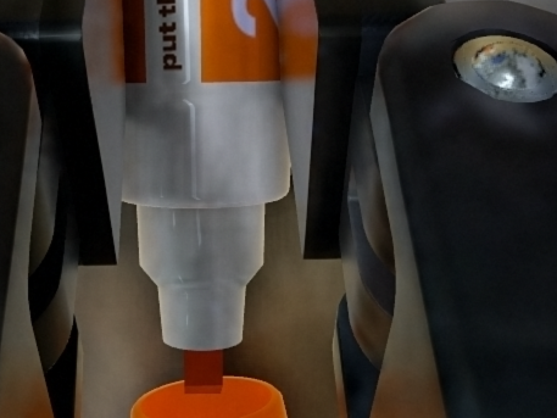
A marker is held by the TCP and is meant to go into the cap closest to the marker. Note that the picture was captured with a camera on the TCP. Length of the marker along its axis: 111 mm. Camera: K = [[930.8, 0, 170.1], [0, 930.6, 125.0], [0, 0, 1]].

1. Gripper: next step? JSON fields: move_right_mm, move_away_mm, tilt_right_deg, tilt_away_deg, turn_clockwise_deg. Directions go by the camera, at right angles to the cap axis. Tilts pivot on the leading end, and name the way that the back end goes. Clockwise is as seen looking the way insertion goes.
{"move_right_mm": 0.3, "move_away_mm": 5.2, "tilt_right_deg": -5, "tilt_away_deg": 1, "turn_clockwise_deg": 0}
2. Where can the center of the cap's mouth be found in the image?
[206, 400]
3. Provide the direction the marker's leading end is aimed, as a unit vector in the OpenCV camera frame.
[0.02, 1.00, 0.06]
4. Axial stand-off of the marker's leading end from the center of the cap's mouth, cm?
0.19 cm
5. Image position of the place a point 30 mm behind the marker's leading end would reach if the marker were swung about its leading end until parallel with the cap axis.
[170, 76]
